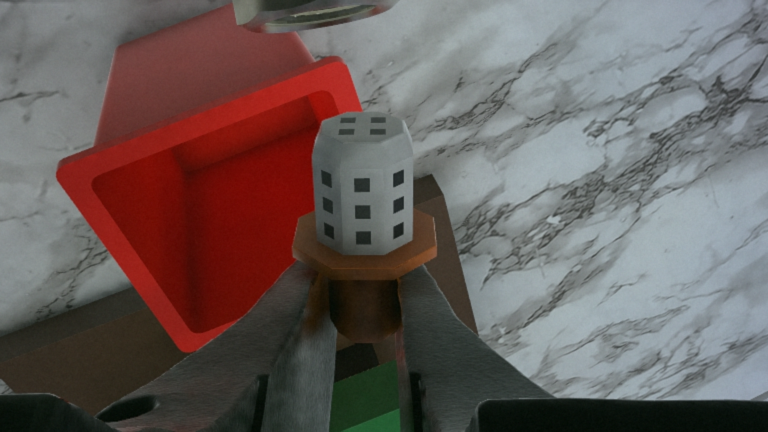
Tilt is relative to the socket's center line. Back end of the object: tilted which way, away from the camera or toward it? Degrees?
Away from the camera, 22°

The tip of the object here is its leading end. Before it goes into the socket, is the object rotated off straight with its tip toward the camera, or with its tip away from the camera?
It's rotated with its tip toward the camera.

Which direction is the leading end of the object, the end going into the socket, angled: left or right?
right

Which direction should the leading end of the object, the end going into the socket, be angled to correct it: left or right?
left

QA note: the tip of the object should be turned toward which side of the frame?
Left

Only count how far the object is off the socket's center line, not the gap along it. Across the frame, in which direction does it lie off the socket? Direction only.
right

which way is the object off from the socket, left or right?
right

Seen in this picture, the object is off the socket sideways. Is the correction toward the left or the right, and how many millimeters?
Toward the left, 3.7 mm
